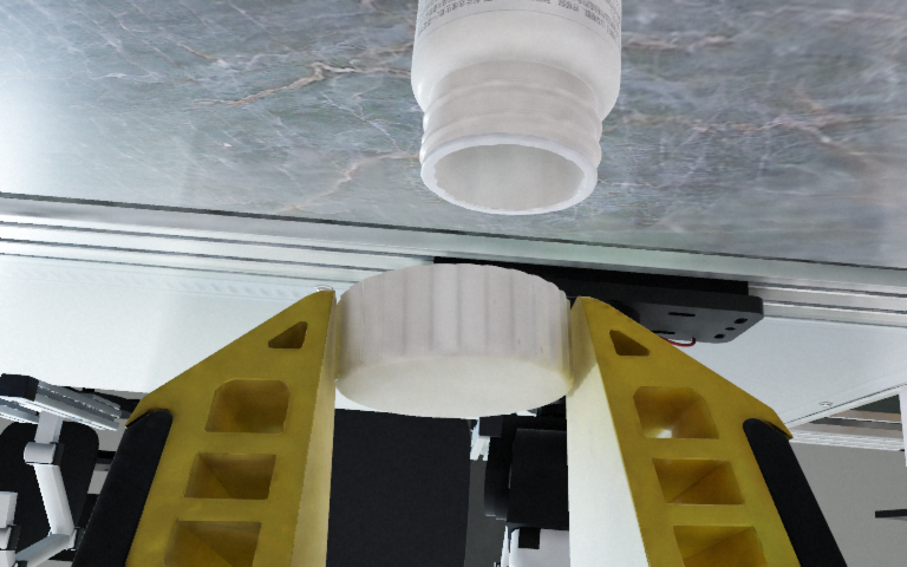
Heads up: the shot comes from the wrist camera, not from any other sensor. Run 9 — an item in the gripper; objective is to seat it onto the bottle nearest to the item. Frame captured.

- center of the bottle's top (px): (508, 181)
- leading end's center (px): (453, 311)
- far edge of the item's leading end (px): (454, 347)
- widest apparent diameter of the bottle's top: 177 px
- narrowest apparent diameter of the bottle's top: 78 px
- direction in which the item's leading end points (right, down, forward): [0.00, -0.92, 0.39]
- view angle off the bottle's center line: 65°
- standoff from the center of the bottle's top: 30.7 mm
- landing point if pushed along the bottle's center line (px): (466, 157)
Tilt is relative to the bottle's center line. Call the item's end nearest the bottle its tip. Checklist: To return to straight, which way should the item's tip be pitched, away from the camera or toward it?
The tip should be pitched 5° toward the camera.
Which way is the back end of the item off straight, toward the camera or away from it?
Toward the camera, by 5°.
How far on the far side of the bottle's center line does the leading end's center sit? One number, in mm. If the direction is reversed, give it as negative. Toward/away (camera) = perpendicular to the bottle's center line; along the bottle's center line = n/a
-9.0
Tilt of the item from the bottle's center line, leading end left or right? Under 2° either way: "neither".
left
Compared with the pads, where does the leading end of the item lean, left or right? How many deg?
0°
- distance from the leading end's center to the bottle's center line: 12.5 mm
